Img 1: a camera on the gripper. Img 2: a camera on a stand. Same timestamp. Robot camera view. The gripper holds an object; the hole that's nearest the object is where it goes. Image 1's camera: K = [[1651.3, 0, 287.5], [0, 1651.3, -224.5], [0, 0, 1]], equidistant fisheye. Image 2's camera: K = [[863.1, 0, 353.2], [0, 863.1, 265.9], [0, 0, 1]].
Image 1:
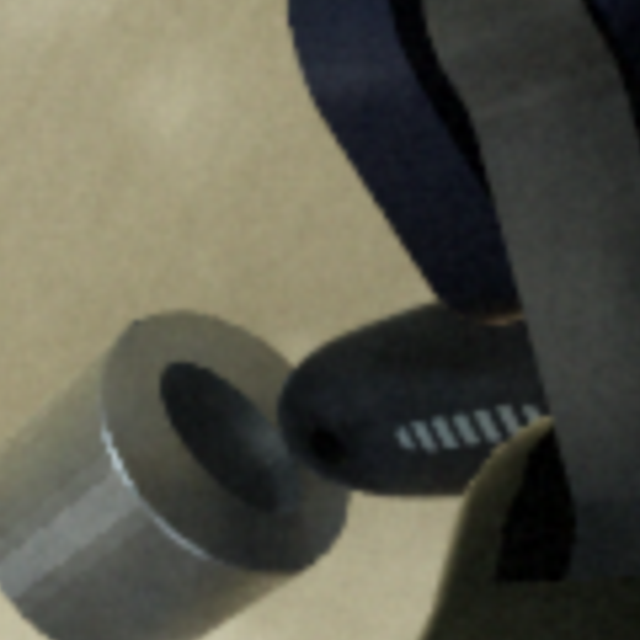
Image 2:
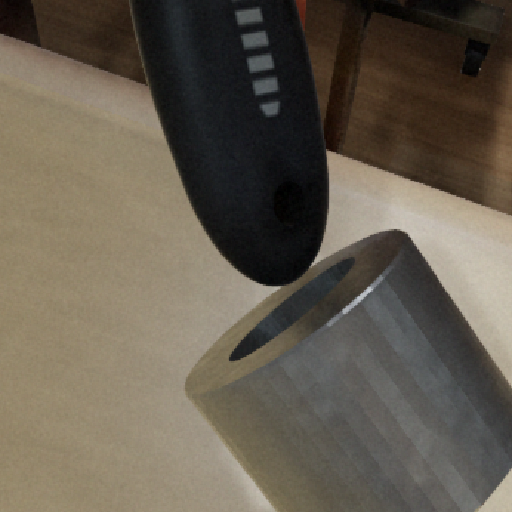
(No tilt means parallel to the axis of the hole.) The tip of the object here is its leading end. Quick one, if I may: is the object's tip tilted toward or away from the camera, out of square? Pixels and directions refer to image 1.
Away
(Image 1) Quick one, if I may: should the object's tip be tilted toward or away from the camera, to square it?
Toward
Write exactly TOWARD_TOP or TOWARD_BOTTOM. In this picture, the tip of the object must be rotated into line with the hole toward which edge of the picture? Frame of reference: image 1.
TOWARD_BOTTOM
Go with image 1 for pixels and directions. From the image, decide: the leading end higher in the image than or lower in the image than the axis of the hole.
lower
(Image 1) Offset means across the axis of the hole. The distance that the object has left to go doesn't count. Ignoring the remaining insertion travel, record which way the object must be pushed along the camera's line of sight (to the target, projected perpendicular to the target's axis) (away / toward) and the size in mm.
Toward, 8.1 mm
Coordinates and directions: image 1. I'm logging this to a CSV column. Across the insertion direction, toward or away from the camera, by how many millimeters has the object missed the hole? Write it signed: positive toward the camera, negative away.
-8.1
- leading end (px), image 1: [288, 433]
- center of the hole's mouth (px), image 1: [231, 437]
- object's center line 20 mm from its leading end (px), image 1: [386, 414]
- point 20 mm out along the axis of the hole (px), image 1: [313, 371]
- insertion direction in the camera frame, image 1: [-0.59, 0.69, 0.42]
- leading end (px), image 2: [286, 284]
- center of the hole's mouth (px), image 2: [293, 307]
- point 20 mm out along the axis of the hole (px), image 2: [223, 209]
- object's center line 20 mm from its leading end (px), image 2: [258, 174]
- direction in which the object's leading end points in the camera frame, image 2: [0.24, 0.96, 0.17]
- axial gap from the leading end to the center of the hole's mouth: 2.1 mm
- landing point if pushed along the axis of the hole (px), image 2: [293, 293]
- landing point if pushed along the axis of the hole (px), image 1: [279, 439]
